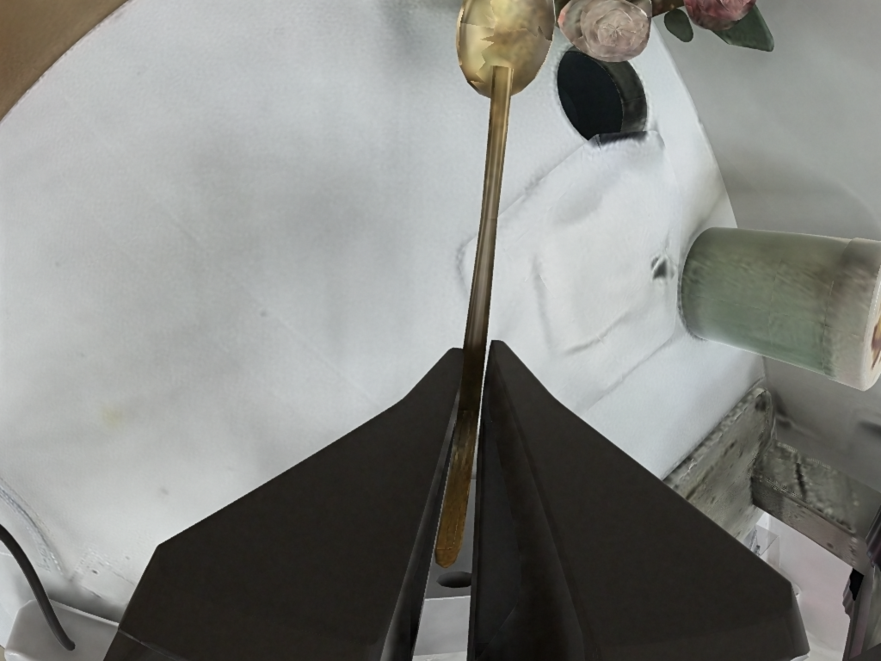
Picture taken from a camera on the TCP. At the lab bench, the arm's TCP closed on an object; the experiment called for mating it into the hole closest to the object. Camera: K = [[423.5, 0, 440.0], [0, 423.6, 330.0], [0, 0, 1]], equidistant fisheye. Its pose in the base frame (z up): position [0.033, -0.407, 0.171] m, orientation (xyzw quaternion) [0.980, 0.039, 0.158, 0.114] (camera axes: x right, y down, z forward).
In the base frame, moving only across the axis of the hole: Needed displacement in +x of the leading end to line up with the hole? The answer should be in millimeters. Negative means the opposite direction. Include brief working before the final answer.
Move right ≈ 4.4 mm, along [0.90, 0.00, 0.44]
Move away from the camera ≈ 0.2 mm, along [0.44, 0.00, -0.90]
x: 4.4 × 0.9 + 0.2 × 0.44 = 4.0 mm
Answer: 4.0
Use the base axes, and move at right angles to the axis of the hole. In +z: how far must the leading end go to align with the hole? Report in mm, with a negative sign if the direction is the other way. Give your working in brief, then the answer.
Move right ≈ 4.4 mm, along [0.90, 0.00, 0.44]
Move away from the camera ≈ 0.2 mm, along [0.44, 0.00, -0.90]
z: 4.4 × 0.44 + 0.2 × -0.9 = 1.8 mm
Answer: 1.8
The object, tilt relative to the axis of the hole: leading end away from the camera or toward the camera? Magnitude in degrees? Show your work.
If it were straight, the object would be seen about 46° from end-on
It's seen about 38° from end-on
Its tail end leans 46 - 38 = 8° toward the camera, so its leading end points away from the camera
Answer: away, 8°
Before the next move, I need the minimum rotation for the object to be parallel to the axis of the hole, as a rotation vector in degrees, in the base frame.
[-8, 0, -4]
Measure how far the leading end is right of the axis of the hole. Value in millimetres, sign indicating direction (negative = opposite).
-4.4
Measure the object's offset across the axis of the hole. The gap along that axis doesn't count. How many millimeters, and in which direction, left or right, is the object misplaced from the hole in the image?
4.4 mm, left
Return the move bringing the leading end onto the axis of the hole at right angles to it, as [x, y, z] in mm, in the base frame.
[4.1, 0.0, 1.7]
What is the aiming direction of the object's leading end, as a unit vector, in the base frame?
[0.07, -0.99, -0.13]
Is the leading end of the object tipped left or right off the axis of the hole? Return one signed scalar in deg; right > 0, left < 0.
0
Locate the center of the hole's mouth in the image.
[457, 579]
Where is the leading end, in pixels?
[445, 566]
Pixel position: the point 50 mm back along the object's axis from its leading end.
[464, 433]
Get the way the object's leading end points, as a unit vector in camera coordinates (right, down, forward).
[-0.08, 0.93, 0.35]
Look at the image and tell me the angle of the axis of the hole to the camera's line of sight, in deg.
45°
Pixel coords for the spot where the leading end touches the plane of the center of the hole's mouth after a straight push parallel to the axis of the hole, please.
[443, 577]
